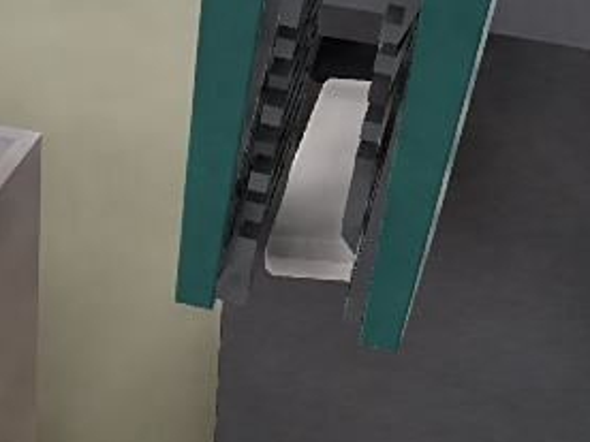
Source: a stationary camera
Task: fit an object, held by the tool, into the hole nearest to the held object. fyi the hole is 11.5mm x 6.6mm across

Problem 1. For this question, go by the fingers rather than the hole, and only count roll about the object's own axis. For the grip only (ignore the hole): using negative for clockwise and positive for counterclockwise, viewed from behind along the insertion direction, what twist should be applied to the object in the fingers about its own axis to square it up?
-11°
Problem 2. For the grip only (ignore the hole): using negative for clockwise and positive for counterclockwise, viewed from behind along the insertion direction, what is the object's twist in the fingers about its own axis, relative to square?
11°
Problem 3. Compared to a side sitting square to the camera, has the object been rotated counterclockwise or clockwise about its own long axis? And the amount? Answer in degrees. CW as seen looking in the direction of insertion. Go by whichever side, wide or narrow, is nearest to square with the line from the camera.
20° counterclockwise
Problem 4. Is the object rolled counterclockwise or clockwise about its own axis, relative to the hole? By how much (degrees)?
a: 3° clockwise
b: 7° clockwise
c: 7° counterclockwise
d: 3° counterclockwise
c
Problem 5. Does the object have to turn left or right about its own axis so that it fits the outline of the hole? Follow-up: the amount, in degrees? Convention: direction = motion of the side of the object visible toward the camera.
7° right
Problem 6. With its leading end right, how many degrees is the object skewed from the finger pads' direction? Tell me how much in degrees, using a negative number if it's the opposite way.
1
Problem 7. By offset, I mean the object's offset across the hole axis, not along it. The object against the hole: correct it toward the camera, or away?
toward the camera
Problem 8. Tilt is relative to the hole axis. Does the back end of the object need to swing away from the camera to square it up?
Yes
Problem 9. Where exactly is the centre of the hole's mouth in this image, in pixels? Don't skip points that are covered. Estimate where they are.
(361, 66)
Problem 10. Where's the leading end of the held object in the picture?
(372, 99)
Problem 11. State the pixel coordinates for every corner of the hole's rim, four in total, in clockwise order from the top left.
(311, 33), (414, 51), (410, 98), (308, 80)
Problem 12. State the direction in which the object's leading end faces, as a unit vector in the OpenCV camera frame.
[0.21, -0.55, 0.81]
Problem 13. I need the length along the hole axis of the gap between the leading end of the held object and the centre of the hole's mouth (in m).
0.0013
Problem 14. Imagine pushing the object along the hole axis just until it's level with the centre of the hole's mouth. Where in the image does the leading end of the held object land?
(375, 92)
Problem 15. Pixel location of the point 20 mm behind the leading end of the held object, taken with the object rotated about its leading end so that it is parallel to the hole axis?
(335, 209)
